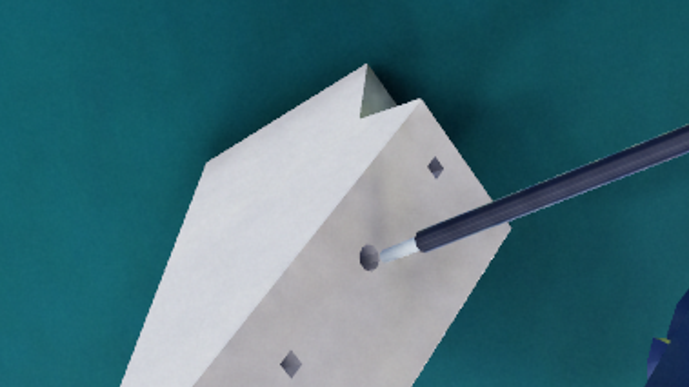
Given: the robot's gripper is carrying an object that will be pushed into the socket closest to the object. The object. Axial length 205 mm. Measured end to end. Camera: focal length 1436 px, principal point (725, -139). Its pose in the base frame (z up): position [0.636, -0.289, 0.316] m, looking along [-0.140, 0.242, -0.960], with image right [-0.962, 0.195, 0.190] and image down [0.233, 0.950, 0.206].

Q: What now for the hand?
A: Swing the object's rear end 4.2° toward the bottom of the picture, pivoting on its leading end. Move the object 1.6 mm toward the viewer. Then slide it straight in.
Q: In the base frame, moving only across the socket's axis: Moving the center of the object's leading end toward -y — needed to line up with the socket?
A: Yes
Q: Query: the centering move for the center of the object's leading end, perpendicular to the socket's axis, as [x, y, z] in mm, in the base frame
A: [1.0, -1.0, 1.0]
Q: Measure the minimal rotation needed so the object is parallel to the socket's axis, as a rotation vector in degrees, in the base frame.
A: [-3, 1, -3]
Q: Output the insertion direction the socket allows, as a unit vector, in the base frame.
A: [0.80, 0.26, -0.54]
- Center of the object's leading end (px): (384, 256)
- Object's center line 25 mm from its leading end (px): (484, 217)
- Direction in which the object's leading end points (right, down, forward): [-0.80, 0.39, 0.46]
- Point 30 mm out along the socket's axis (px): (493, 223)
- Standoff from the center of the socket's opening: 2.1 mm
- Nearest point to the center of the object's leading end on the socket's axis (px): (377, 255)
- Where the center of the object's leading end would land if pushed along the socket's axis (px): (376, 258)
